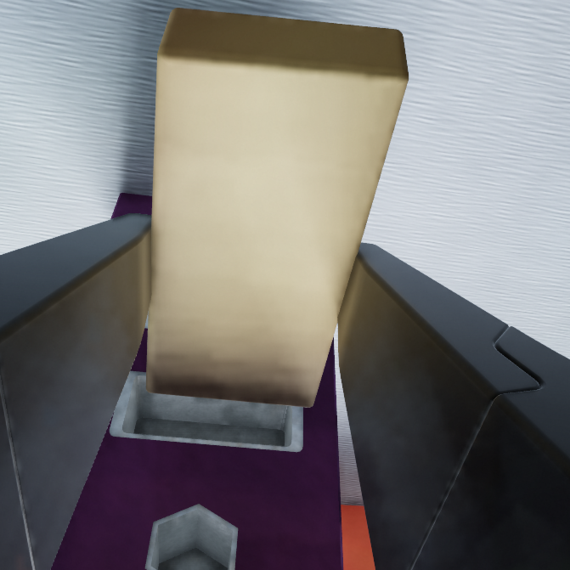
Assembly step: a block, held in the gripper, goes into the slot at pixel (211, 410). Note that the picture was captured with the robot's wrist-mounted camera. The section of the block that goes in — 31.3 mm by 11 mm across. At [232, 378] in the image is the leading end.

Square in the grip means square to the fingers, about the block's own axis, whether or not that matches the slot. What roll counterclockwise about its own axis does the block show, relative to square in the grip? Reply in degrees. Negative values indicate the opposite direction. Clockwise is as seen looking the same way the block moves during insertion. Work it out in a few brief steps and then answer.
Across its leading end, its midline runs from [150, 370] to [313, 385]
Square in the fingers, that would run from [150, 370] to [313, 385]
So it's rolled about 0°
So: 0

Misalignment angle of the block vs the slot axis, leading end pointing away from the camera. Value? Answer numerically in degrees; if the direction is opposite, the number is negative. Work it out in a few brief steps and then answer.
If it were straight, the block would be seen about 42° from end-on
It's seen about 35° from end-on
Its tail end leans 42 - 35 = 7° closer to the camera, so its leading end points farther from the camera
So: 7

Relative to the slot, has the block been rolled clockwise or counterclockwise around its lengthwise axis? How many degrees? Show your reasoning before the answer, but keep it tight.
Across its leading end, its midline runs from [150, 370] to [313, 385]
Matched to the slot, that would run from [150, 370] to [313, 385]
So it's rolled about 0°
So: 0 deg

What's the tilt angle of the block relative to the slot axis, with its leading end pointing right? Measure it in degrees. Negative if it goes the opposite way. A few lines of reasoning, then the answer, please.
Leading end at [232, 378]
50 mm back along its center line: [250, 161]
If it were straight, that would be at [255, 138]
The difference has a component of 4.5 px left
At about 7.39 px/mm, that's 4.5 / 7.39 = 0.6 mm
Its tail end leans asin(0.6 / 50) = 1° that way, so its leading end points right
So: 1

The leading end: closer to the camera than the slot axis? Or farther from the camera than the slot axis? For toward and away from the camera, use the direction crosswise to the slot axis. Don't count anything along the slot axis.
closer

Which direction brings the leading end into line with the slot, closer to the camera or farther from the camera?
farther

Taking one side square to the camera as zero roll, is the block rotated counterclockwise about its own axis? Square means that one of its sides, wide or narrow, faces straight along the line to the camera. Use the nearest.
no

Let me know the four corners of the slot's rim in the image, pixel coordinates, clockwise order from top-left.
[135, 374], [292, 389], [291, 447], [120, 432]

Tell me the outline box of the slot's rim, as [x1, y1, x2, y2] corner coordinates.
[120, 374, 292, 447]

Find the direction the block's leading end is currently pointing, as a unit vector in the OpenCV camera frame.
[-0.12, 0.63, 0.76]

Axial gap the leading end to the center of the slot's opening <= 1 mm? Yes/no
no

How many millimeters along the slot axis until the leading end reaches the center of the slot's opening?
24.8 mm

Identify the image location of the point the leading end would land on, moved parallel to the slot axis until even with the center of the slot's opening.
[225, 455]
